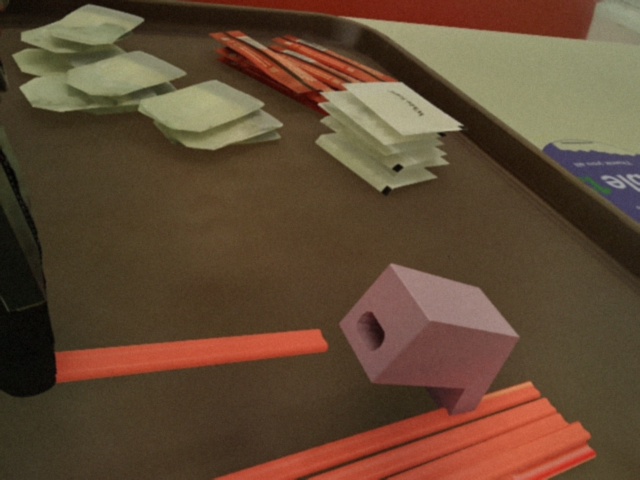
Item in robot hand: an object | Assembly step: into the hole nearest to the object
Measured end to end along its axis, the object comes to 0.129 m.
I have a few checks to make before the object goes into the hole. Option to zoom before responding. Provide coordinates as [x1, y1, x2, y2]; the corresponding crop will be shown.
[200, 270, 400, 470]
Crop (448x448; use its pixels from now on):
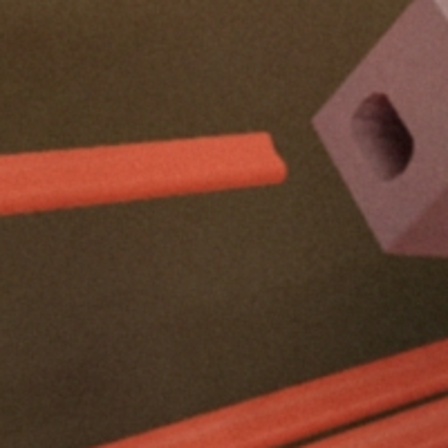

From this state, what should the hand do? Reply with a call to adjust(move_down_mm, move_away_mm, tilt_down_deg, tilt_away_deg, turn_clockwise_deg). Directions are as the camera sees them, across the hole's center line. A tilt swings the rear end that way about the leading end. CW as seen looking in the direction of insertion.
adjust(-4.0, -7.5, -11, -8, 0)
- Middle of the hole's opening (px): (381, 136)
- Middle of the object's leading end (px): (272, 157)
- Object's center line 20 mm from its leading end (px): (116, 173)
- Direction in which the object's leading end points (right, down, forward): [0.83, 0.02, 0.56]
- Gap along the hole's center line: 9.8 mm
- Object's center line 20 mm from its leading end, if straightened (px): (133, 139)
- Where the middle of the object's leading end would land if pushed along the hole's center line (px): (331, 164)
